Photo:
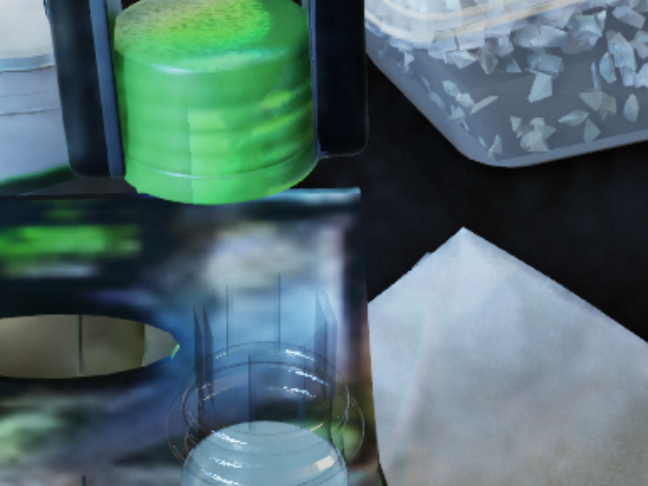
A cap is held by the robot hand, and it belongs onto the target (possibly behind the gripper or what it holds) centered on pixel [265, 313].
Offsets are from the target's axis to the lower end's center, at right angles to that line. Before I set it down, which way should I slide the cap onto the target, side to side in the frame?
Right

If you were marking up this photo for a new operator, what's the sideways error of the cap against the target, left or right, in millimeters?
Left, 6.2 mm

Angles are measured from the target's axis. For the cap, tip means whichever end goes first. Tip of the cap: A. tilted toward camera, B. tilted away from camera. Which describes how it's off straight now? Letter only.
A

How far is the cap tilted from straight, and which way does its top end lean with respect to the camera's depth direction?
4 degrees, top end away from the camera

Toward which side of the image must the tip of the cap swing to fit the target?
Left

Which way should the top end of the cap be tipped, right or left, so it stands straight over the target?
It should be tipped right.

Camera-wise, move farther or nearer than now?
Farther

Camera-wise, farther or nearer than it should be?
Nearer

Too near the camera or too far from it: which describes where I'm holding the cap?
Too near the camera.
